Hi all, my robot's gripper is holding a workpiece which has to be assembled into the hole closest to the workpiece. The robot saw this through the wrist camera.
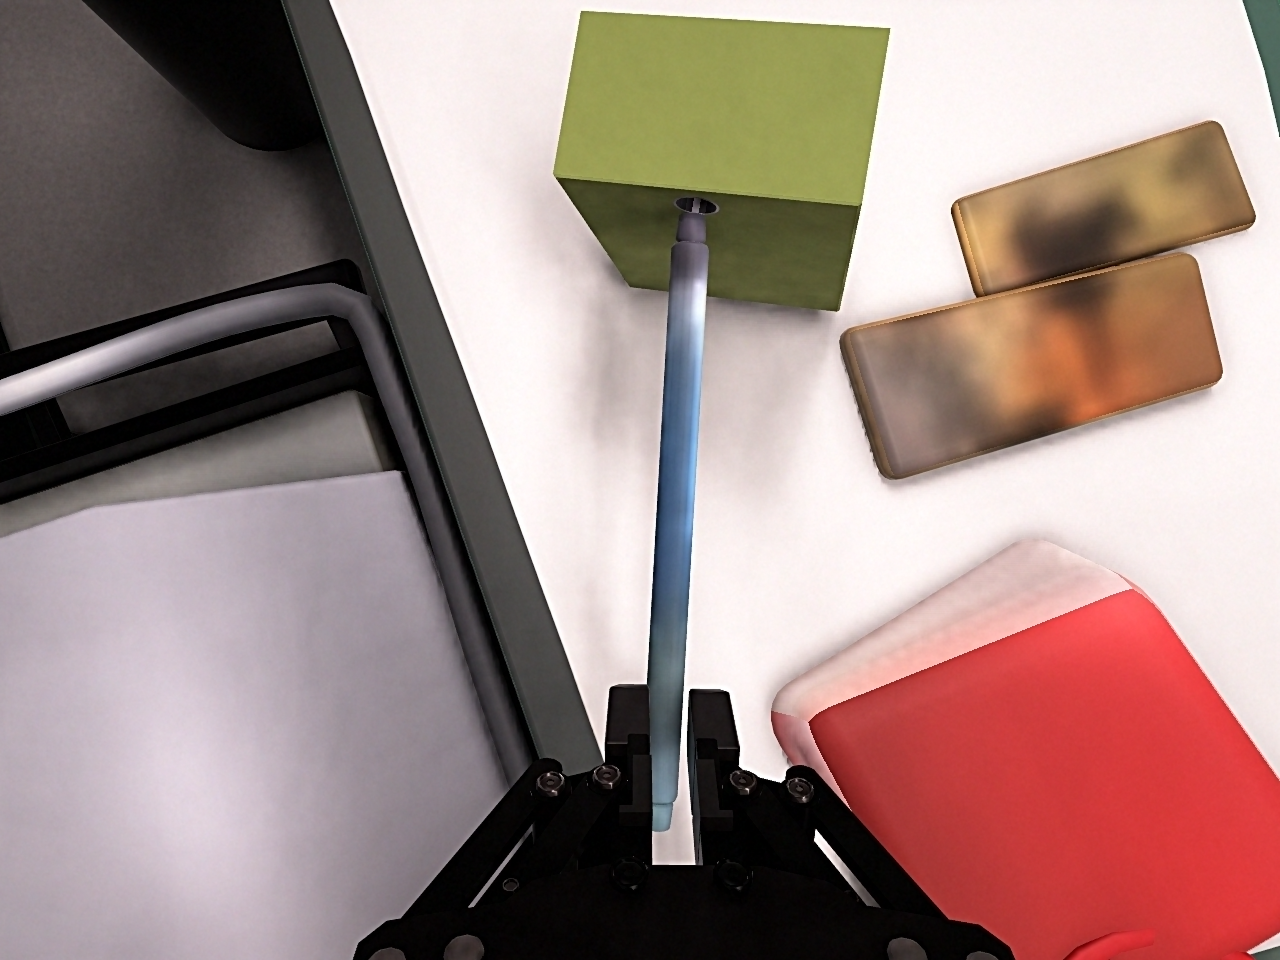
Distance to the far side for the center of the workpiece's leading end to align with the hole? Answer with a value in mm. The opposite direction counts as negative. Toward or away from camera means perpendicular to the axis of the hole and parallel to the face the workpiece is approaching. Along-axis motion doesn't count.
0
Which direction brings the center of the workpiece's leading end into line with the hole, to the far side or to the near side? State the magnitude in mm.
0 mm
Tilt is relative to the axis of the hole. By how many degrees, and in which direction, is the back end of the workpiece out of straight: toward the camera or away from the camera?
3°, away from the camera
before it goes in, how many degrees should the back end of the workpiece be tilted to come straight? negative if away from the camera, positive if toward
+3°
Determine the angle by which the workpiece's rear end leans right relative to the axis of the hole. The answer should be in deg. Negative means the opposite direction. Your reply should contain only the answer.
6
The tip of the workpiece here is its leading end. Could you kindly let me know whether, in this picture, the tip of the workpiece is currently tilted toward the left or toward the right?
The tip is tilted toward the left.
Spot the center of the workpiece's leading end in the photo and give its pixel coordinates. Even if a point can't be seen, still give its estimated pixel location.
[692, 216]
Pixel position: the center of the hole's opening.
[696, 205]
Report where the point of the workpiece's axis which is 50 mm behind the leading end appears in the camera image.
[678, 450]
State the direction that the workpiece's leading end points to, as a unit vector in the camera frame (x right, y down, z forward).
[0.06, -1.00, -0.03]
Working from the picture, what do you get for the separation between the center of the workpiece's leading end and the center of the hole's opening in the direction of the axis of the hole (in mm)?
2 mm
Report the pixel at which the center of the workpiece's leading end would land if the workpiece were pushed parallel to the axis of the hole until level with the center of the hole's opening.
[693, 205]
